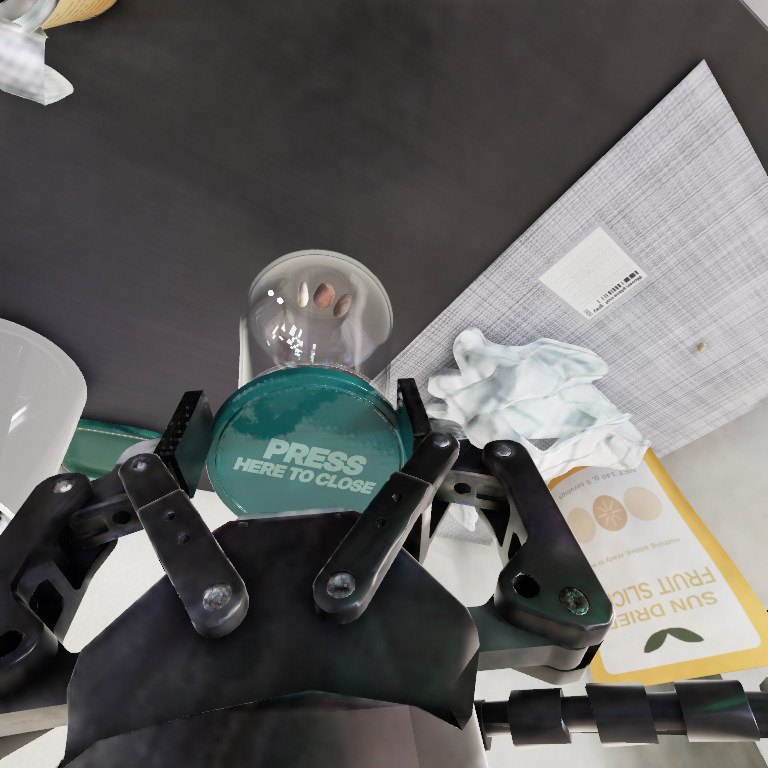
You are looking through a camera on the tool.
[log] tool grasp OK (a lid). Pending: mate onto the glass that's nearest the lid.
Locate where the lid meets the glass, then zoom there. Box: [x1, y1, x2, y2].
[190, 270, 530, 610]
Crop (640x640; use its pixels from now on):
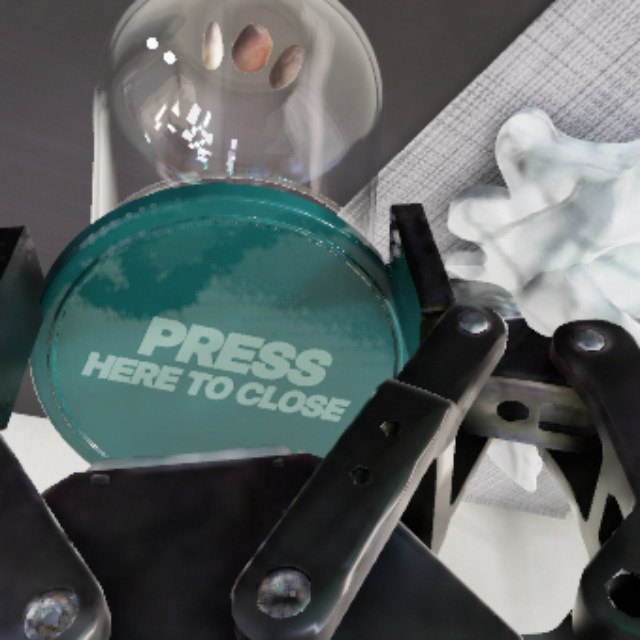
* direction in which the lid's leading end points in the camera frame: [-0.11, -0.45, 0.89]
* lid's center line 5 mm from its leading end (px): (226, 365)
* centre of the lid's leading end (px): (227, 351)
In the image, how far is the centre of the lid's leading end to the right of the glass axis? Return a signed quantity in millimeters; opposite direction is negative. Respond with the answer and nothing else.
-0.5
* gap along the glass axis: 23.9 mm
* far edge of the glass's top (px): (229, 355)
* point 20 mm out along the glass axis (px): (230, 339)
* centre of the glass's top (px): (234, 275)
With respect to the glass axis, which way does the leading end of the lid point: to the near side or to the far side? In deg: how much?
19° to the far side
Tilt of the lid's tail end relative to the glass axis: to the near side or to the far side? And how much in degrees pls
19° to the near side
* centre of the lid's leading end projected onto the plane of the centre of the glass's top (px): (232, 274)
